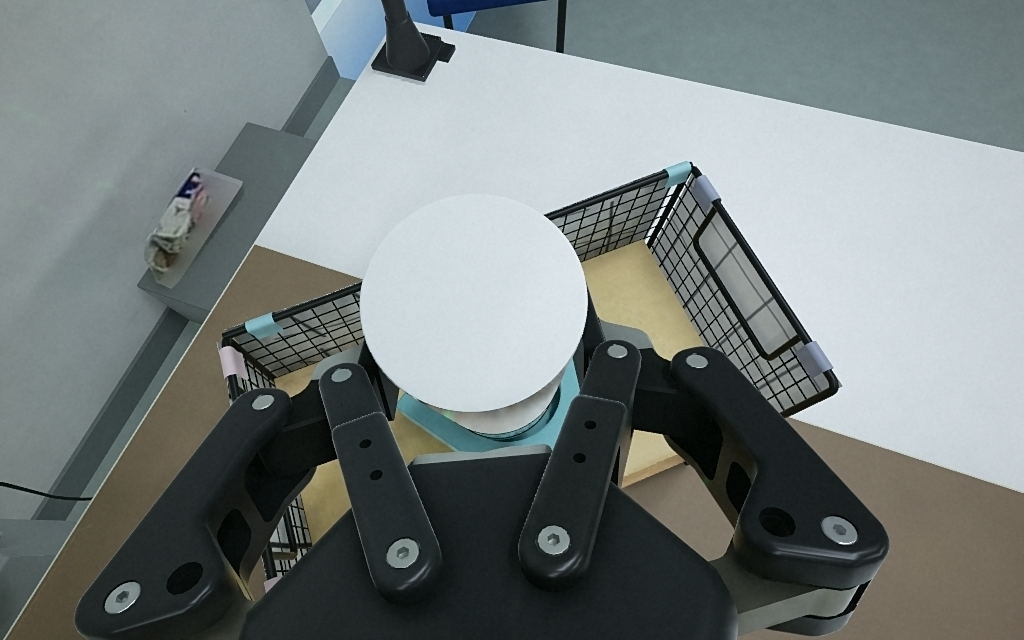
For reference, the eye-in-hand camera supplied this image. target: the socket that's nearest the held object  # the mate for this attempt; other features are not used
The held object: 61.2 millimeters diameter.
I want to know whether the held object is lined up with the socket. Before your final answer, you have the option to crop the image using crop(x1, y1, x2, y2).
crop(240, 60, 700, 520)
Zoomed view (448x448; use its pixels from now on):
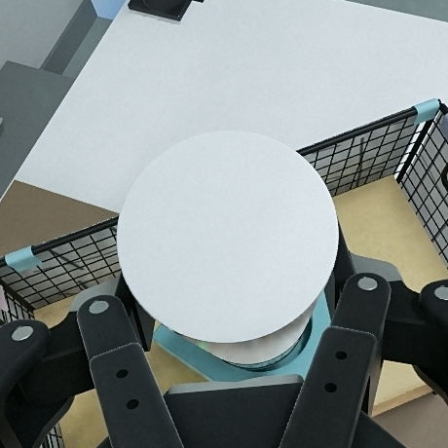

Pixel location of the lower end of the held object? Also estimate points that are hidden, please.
(252, 316)

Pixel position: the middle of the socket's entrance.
(260, 318)

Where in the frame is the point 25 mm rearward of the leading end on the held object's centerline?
(250, 310)

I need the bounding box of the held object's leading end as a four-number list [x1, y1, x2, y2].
[200, 265, 304, 369]

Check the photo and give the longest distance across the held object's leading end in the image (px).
105

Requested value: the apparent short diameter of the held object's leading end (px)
103

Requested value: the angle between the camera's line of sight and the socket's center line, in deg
16

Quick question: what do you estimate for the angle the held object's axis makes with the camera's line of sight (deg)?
7

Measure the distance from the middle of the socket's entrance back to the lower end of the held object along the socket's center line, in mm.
10.5

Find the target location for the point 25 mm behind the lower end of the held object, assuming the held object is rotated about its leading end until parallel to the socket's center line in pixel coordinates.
(249, 303)

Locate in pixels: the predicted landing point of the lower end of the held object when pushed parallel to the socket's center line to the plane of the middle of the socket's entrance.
(253, 320)

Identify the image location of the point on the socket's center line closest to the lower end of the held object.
(259, 314)

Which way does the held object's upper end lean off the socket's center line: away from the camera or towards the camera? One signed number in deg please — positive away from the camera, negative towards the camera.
-9

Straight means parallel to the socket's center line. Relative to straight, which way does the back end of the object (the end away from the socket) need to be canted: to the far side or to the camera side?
Far side

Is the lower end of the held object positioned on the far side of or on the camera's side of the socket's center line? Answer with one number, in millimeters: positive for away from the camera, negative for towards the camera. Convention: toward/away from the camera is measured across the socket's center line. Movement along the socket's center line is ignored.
-0.4

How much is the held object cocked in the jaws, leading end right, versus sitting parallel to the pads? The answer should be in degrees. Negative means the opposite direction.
0
